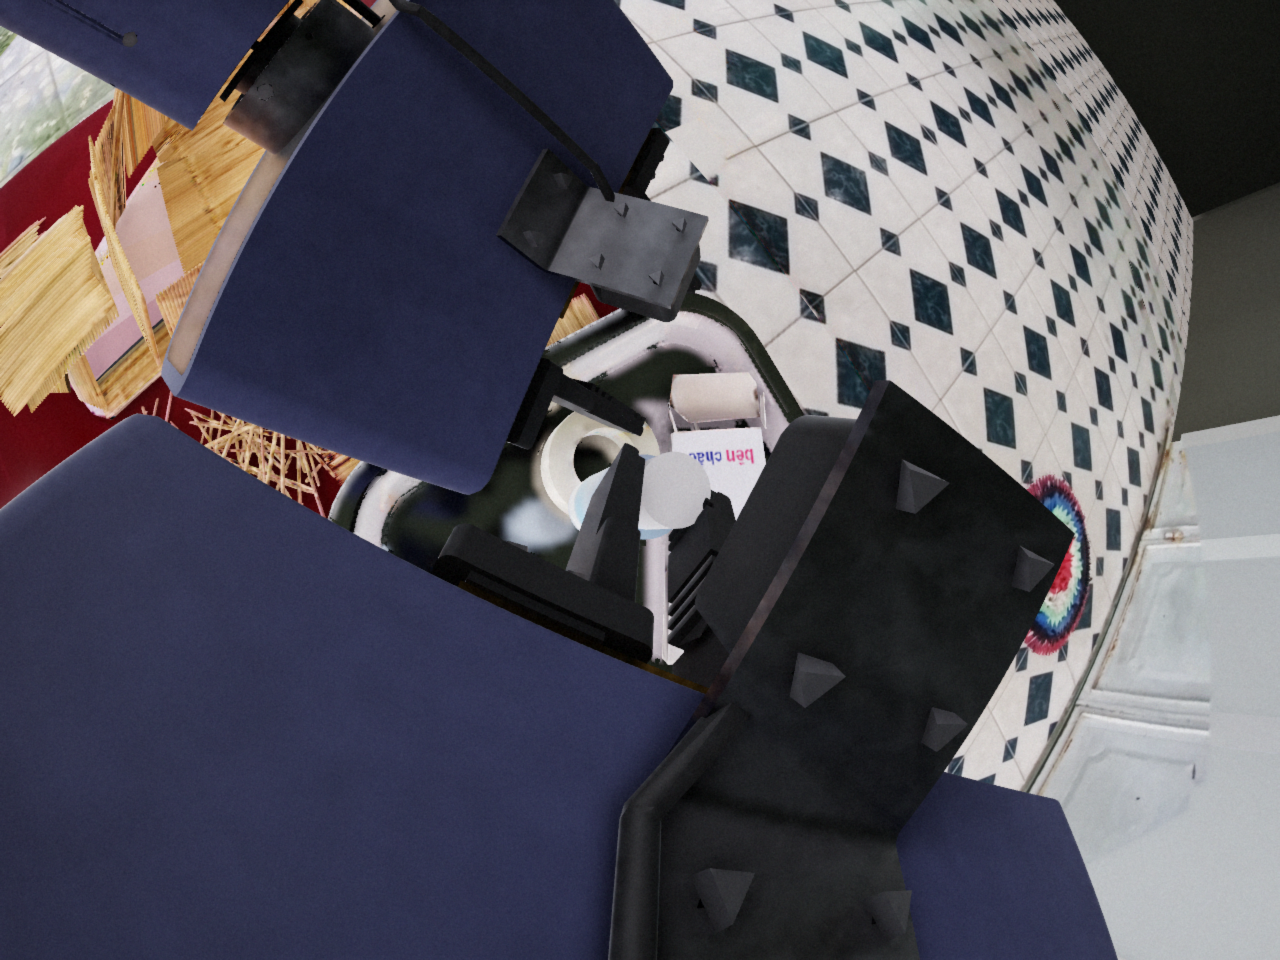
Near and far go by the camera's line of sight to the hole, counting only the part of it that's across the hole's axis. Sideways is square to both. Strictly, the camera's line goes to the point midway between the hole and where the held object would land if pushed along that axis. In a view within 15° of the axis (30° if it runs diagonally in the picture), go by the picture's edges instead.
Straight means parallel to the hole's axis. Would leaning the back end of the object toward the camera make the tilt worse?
Yes
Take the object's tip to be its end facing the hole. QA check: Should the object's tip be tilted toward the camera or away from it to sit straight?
The tip should be tilted 4° toward the camera.
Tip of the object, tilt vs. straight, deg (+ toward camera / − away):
-4°
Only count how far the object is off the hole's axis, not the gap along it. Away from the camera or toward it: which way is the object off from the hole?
toward
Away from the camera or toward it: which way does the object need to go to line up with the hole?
away
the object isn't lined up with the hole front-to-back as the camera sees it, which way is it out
forward, toward the camera
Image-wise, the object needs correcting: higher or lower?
Higher
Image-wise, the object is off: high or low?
Low
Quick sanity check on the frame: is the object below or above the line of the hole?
Below
